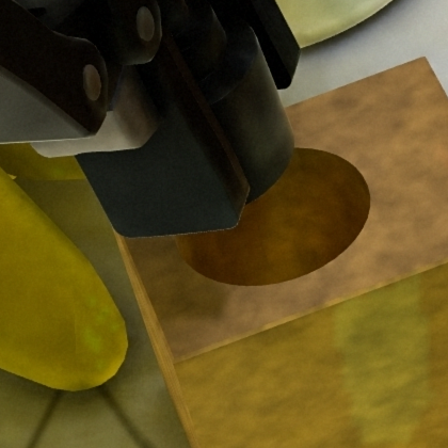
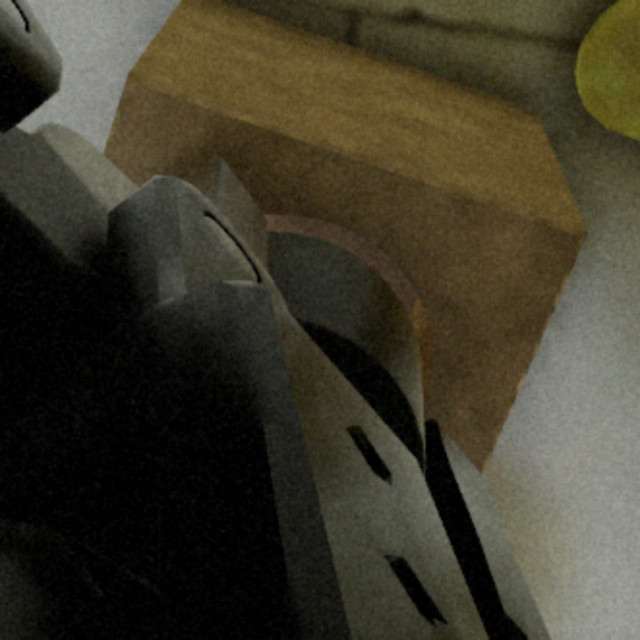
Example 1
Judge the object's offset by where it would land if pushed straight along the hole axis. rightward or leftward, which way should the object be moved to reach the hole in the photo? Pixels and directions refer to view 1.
rightward

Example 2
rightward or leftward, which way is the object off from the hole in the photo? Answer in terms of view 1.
leftward

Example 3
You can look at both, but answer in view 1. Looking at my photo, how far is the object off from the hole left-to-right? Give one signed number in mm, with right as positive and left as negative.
-6.3 mm

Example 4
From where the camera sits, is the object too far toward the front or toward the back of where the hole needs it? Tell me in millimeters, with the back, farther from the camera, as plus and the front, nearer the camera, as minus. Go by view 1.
-2.1 mm

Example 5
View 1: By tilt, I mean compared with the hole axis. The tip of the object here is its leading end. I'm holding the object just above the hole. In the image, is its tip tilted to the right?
Yes

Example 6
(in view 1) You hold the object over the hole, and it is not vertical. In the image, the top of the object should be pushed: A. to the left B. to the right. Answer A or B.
B
